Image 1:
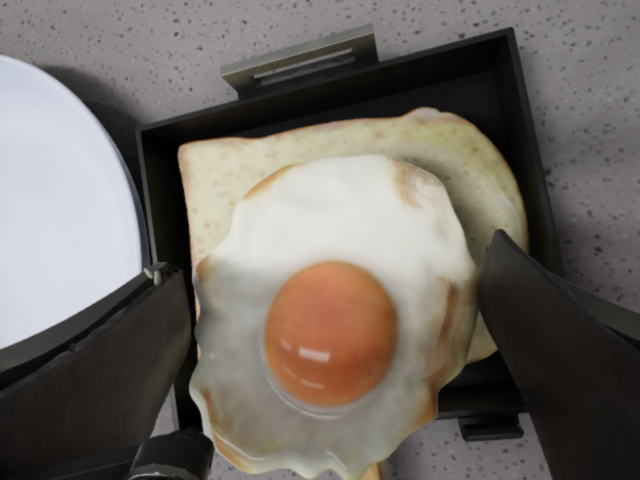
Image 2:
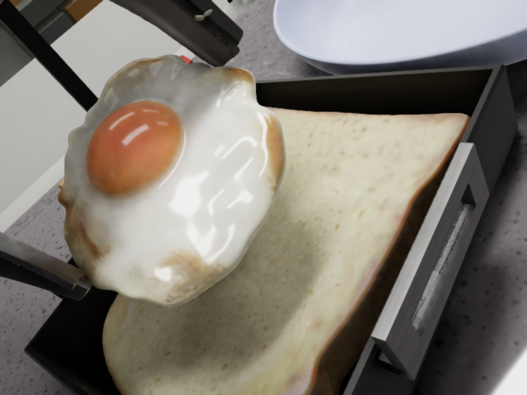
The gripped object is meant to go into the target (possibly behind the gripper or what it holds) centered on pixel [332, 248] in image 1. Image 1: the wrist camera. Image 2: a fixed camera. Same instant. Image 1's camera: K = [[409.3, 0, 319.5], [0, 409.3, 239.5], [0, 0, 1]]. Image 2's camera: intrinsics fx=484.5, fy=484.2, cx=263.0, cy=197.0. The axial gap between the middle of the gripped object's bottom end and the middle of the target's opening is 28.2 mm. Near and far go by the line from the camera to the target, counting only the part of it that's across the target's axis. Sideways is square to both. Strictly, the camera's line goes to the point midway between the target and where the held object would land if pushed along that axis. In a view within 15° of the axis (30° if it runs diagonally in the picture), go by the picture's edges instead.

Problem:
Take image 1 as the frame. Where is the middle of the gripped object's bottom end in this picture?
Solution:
(334, 303)
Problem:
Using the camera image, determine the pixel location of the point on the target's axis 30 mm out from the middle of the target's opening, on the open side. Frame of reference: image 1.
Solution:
(313, 245)
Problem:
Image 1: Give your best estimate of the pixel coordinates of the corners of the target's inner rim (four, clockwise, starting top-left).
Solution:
(139, 130), (507, 33), (584, 401), (179, 434)
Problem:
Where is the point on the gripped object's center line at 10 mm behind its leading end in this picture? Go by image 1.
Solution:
(331, 299)
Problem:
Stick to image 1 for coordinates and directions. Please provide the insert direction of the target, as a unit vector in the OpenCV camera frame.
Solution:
[0.22, 0.04, 0.97]
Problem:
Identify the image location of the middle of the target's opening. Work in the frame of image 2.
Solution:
(243, 218)
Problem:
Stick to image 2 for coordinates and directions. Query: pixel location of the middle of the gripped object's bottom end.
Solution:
(161, 169)
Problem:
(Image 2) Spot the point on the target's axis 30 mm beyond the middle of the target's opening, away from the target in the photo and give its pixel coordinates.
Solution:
(197, 163)
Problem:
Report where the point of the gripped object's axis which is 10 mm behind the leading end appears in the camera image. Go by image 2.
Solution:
(144, 154)
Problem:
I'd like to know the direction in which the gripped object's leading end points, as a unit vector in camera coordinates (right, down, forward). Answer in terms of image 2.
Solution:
[0.39, 0.47, 0.79]
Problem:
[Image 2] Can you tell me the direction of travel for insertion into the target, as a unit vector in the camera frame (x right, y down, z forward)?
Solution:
[0.48, 0.63, 0.62]
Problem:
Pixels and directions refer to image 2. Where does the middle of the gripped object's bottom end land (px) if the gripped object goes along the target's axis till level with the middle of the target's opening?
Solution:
(205, 217)
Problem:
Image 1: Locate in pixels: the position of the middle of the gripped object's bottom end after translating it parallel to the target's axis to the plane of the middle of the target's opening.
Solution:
(348, 295)
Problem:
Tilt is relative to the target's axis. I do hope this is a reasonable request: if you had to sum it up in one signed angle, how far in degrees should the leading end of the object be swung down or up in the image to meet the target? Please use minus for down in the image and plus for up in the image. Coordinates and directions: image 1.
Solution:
+13°
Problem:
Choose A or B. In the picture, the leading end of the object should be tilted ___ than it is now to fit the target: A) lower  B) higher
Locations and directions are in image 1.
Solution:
B
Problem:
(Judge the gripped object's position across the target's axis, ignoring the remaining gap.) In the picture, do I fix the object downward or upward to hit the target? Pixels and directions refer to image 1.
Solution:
Fix it upward in the picture.
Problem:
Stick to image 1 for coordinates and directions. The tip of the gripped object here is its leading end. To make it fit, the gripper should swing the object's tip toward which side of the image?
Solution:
Right
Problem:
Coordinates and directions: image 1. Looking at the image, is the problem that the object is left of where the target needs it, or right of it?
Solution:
It's right of it.
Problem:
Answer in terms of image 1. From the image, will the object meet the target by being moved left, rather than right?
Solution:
Yes
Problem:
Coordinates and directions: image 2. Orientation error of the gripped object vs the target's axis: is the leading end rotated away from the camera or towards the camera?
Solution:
away
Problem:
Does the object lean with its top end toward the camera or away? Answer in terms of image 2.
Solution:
toward
